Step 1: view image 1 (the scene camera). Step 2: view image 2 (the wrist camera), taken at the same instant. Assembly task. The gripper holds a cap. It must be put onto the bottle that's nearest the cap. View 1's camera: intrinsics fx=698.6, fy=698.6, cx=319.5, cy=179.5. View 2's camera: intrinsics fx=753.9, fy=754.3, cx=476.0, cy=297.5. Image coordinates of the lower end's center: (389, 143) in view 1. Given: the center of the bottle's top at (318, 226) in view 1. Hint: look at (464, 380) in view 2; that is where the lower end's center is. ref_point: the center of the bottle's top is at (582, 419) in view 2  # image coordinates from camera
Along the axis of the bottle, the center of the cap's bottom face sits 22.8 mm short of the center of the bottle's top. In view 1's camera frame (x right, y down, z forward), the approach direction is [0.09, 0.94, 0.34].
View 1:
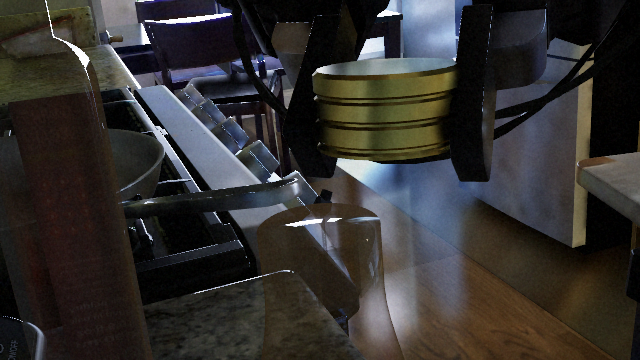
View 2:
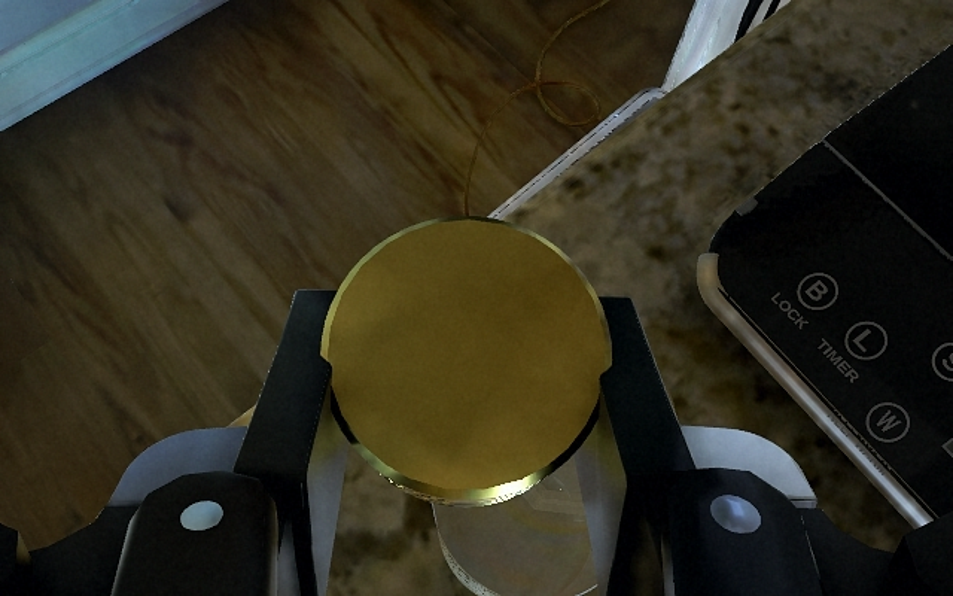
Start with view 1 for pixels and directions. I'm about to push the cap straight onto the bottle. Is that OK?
Not yet. Swing the cap's top 5° toward the viewer, pivoting on its lower end. Shift the cap 19.0 mm to the left and 6.3 mm away from the viewer. Then push it straight on.
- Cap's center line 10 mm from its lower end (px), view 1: (387, 102)
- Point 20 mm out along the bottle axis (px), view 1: (311, 153)
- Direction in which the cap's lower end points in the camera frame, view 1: [0.06, 0.96, 0.26]
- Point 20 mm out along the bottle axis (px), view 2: (603, 386)
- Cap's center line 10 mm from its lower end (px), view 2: (466, 363)
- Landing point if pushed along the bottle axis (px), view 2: (463, 419)
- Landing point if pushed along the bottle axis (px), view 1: (393, 231)
